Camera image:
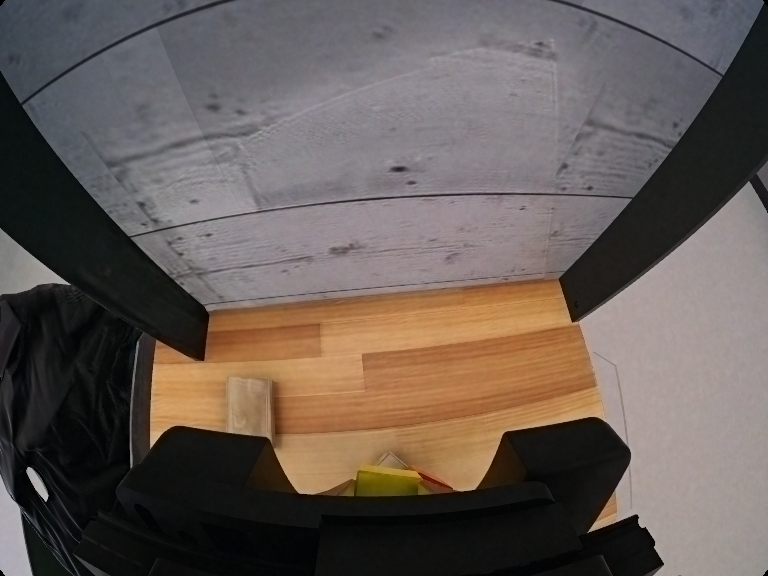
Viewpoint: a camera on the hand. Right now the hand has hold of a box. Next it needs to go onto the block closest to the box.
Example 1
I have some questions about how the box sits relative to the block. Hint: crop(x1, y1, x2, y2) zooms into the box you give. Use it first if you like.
crop(250, 356, 470, 576)
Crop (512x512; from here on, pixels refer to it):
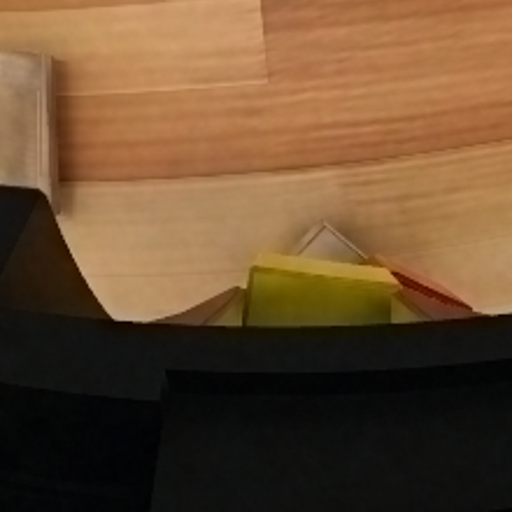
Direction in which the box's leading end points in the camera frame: [0.00, 0.43, 0.90]
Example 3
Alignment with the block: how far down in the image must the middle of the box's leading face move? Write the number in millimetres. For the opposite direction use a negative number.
+9.9
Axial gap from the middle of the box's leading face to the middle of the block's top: 3.6 mm
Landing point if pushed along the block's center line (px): [314, 319]
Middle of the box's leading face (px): [314, 322]
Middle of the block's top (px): [393, 358]
